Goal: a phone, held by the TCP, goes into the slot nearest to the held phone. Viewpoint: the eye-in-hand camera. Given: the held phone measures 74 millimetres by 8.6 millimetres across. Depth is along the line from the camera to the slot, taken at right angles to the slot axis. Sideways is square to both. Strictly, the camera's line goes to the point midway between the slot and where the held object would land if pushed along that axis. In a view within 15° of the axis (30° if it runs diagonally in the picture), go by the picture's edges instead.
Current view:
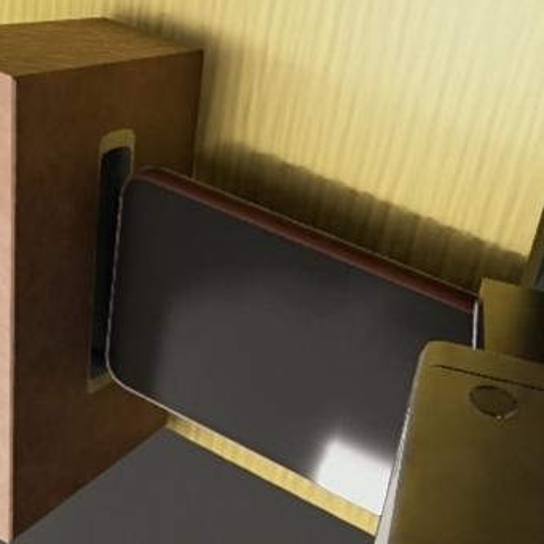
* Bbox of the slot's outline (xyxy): [90, 147, 130, 379]
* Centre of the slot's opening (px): (110, 267)
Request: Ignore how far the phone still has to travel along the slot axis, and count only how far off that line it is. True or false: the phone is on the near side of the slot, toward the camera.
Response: False
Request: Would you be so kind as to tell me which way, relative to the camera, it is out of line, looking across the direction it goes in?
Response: Away from the camera
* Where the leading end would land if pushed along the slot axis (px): (115, 269)
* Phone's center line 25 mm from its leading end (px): (187, 303)
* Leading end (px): (120, 271)
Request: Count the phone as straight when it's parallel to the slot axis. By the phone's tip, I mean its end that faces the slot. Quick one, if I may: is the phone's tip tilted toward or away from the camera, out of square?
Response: Toward
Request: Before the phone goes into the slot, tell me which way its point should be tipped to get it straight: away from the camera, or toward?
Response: Away
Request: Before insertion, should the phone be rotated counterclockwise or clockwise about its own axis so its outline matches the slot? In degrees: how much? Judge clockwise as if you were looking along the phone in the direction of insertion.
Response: 1° counterclockwise
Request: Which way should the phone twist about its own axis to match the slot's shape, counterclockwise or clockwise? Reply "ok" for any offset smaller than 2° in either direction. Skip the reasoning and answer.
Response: ok
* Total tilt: 2°
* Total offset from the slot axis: 3 mm
